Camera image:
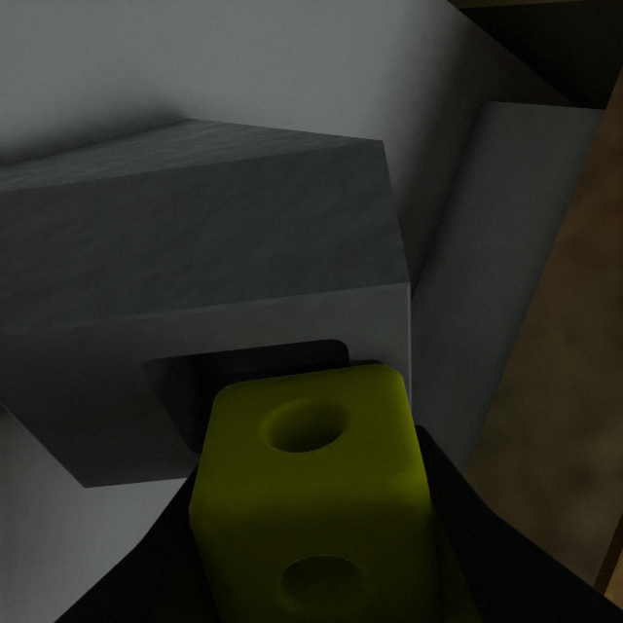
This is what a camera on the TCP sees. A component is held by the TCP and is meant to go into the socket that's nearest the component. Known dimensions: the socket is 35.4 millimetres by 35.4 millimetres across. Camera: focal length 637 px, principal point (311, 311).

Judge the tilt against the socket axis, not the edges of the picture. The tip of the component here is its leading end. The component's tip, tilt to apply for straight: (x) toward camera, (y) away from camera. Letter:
x

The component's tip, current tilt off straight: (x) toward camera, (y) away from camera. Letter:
y

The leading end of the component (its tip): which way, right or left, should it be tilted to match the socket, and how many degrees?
Left, 3°

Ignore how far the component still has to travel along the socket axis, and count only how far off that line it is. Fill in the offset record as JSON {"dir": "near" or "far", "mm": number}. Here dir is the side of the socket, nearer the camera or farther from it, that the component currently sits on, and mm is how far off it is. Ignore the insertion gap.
{"dir": "far", "mm": 4}

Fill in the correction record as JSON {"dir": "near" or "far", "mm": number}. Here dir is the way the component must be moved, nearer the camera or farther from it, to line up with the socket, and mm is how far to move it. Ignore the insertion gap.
{"dir": "near", "mm": 4}

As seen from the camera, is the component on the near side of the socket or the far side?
far

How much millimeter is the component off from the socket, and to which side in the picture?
11 mm to the right

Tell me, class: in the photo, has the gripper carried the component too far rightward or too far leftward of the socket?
It has carried it too far rightward.

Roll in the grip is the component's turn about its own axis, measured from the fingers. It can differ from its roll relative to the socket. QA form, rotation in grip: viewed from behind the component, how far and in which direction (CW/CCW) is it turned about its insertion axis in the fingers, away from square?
2° CCW
